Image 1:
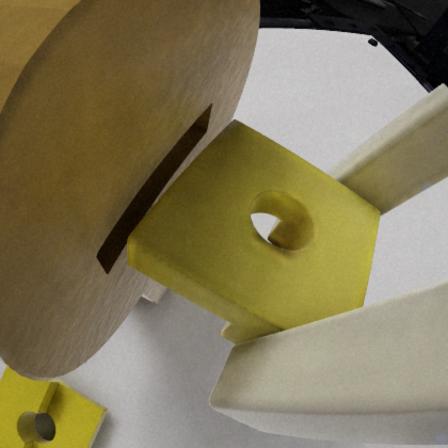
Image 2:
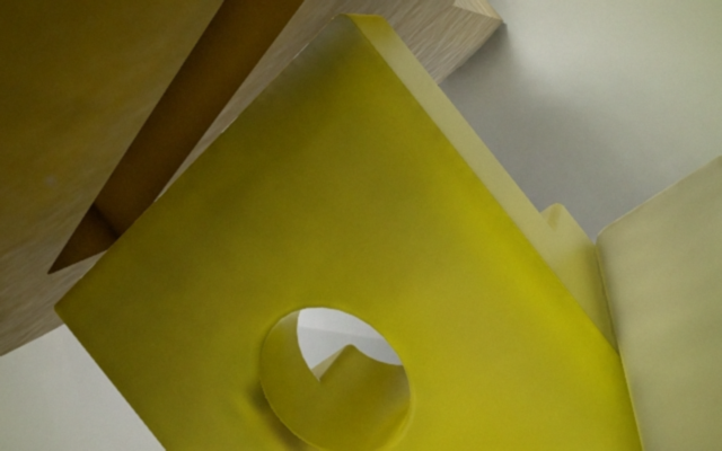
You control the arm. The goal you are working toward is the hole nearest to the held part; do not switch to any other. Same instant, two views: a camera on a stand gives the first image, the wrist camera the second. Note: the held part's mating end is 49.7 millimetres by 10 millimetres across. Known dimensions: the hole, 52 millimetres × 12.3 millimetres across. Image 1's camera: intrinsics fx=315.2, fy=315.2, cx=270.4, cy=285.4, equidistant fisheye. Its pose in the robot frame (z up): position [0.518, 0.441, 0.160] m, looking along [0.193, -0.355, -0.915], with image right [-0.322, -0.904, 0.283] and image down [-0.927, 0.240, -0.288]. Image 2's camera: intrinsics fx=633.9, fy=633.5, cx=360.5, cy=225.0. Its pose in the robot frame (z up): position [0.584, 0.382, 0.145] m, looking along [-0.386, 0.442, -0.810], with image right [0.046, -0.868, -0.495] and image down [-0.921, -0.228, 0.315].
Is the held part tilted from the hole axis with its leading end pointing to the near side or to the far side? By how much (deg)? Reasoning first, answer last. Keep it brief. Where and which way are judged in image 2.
If it were straight, the held part would be seen about 73° from end-on
It's seen about 78° from end-on
Its rear end leans 78 - 73 = 5° to the far side, so its leading end points to the near side
=> Near side, 5°
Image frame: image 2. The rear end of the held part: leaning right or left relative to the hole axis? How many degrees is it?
Right, 1°
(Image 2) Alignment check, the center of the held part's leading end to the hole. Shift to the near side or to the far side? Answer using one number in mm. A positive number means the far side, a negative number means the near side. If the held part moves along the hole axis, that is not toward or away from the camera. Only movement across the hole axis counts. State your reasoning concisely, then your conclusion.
Image 2: leading end at (198, 174), hole at (169, 140)
Image 1: leading end at (185, 177), hole at (160, 178)
Let g be the gap along the axis, d the offset away from image 2's camera, and s the offset to the right in image 2
s ≈ 0.3 mm
In image 2 it looks 4.6 mm out along the axis: 0.94 g + 0.35 d = 4.6
In image 1 it looks -2.6 mm across the axis (down is positive): 0.97 d - 0.24 s = -2.6
Solving: g = 5.9 mm, d = -2.6 mm
=> 2.6
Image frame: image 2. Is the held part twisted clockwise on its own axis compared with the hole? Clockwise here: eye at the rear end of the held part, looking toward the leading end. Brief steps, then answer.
Across its leading end, its midline runs from (81, 293) to (362, 9)
Matched to the hole, that would run from (105, 280) to (343, 10)
So it's rolled about 9° clockwise
=> Yes
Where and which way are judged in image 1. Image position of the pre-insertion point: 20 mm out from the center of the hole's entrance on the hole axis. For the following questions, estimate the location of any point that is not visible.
(232, 212)
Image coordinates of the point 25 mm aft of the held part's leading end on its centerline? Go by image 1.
(274, 229)
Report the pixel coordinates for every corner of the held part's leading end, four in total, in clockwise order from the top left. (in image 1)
(234, 117), (224, 142), (125, 263), (125, 239)
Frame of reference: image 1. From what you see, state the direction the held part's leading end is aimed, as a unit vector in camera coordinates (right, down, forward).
[-0.85, -0.49, -0.18]
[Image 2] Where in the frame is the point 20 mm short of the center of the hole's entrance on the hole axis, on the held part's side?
(278, 283)
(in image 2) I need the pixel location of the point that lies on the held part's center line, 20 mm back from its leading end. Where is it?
(316, 321)
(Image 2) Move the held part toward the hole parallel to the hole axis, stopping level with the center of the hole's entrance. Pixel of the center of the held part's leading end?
(166, 132)
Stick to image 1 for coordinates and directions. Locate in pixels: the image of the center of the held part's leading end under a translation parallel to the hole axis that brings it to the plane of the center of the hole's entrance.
(165, 168)
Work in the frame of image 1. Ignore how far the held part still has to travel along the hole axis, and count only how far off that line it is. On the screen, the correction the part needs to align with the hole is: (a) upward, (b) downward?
(b) downward
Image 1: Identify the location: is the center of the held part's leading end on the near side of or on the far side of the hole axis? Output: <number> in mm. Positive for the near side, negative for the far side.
0.3
